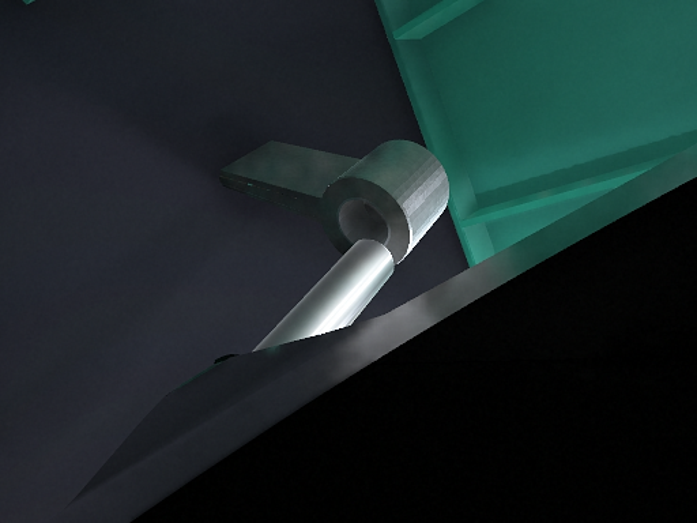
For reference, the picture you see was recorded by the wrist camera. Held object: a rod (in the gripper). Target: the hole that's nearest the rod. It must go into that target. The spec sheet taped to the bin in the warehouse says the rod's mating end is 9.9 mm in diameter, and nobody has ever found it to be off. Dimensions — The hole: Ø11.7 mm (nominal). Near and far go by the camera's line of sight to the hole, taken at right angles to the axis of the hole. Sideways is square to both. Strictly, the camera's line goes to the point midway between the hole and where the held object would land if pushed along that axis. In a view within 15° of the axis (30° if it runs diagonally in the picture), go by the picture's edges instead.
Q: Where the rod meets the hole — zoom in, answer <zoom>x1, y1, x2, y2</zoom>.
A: <zoom>280, 150, 470, 340</zoom>
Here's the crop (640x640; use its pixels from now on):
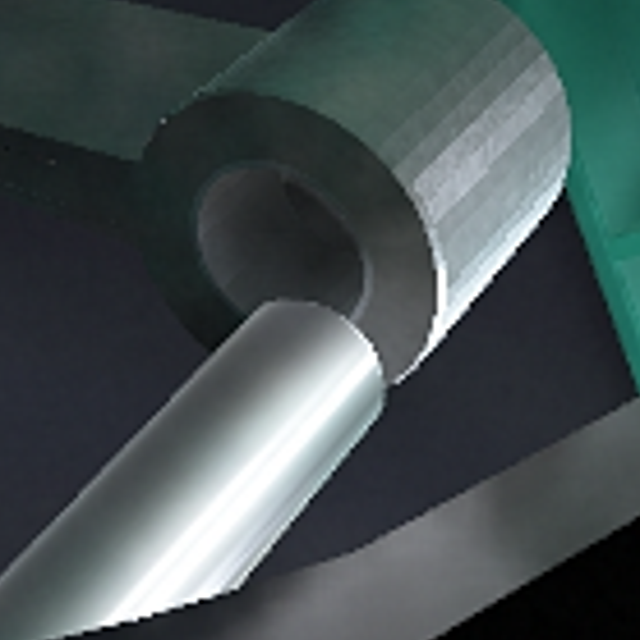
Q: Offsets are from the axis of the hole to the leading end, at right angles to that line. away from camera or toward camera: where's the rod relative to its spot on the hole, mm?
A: away from camera, 2.7 mm
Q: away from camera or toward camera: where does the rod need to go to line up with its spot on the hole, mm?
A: toward camera, 2.7 mm
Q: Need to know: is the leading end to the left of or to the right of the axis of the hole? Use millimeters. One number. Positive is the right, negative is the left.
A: 6.4
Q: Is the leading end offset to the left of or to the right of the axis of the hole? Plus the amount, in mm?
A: 6.4 mm right
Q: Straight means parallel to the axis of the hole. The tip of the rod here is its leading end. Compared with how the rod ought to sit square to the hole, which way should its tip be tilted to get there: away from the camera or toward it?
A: Away from the camera
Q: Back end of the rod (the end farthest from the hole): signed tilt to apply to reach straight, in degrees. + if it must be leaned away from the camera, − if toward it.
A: -5°
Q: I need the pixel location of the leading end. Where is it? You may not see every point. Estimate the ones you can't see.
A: (321, 357)
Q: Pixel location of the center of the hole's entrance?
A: (279, 253)
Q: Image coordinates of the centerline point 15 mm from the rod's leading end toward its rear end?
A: (189, 506)
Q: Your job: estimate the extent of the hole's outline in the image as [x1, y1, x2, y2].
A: [198, 167, 364, 335]
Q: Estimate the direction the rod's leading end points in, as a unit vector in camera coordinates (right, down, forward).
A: [0.53, -0.57, 0.63]
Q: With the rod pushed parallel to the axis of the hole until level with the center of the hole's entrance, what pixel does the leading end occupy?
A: (330, 347)
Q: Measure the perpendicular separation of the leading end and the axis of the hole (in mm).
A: 6.9
